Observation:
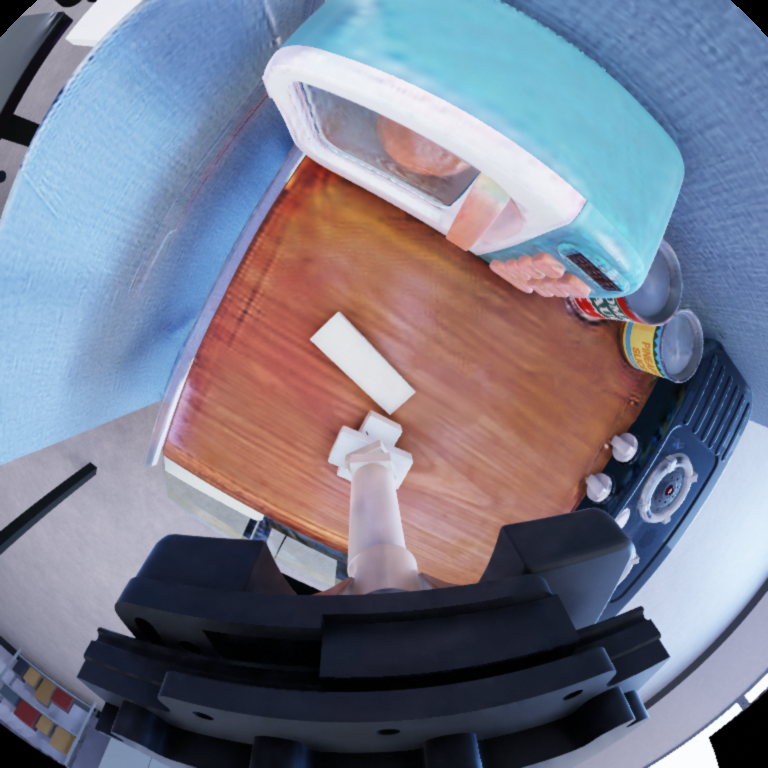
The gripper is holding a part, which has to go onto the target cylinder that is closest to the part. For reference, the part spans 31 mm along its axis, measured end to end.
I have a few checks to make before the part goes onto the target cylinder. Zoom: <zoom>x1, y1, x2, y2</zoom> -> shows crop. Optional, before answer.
<zoom>340, 470, 480, 610</zoom>
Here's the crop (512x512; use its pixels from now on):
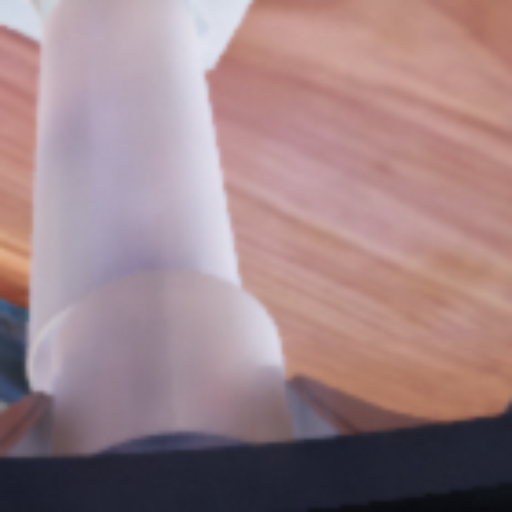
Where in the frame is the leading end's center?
x=166, y=353
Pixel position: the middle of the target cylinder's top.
x=140, y=375
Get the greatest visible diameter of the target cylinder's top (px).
225
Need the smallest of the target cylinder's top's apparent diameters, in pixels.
154
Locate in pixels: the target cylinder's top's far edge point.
x=145, y=448
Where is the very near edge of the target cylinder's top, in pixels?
x=135, y=293
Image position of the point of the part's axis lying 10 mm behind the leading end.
x=169, y=403
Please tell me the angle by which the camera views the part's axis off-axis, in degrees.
39.9
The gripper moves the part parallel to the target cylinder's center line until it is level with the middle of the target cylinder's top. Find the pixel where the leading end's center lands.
x=165, y=344
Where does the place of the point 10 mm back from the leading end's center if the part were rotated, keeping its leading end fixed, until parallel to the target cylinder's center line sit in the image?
x=169, y=406
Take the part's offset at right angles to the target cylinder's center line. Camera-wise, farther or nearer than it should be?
Nearer
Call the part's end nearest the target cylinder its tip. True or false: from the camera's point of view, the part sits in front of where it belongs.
True
